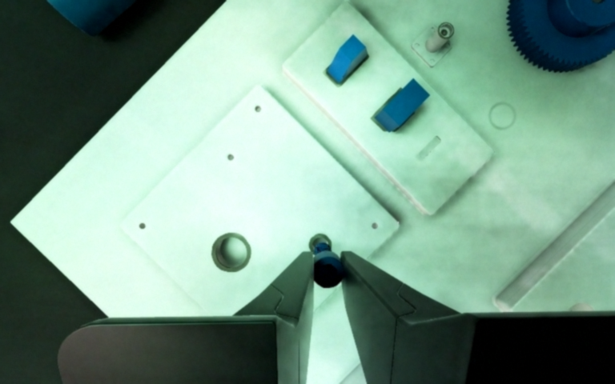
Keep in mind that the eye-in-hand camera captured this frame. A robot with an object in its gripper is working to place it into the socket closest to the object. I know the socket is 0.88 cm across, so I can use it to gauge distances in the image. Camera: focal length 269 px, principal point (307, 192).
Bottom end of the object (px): (322, 250)
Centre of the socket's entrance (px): (320, 245)
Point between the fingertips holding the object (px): (324, 264)
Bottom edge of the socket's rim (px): (320, 253)
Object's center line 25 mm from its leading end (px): (327, 269)
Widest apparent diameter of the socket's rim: 16 px
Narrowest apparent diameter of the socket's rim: 16 px
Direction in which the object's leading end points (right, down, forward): [-0.02, -0.09, 1.00]

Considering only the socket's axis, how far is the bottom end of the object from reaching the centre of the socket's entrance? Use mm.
Hard to tell when looking along the axis: probably 14 to 30 mm. A look from the side would help.
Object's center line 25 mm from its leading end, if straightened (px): (326, 266)
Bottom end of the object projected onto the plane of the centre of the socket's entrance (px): (320, 241)

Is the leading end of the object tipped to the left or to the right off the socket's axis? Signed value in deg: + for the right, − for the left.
-1

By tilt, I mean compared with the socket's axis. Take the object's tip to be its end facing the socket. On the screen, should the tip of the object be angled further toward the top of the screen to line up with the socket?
No

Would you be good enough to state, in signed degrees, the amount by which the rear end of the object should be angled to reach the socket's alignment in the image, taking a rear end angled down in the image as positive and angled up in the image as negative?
-4°

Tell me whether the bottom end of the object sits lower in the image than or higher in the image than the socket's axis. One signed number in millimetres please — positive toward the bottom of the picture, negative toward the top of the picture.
-2.0

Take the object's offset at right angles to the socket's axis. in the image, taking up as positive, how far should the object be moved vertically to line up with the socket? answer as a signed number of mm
-2.0 mm
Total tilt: 4°
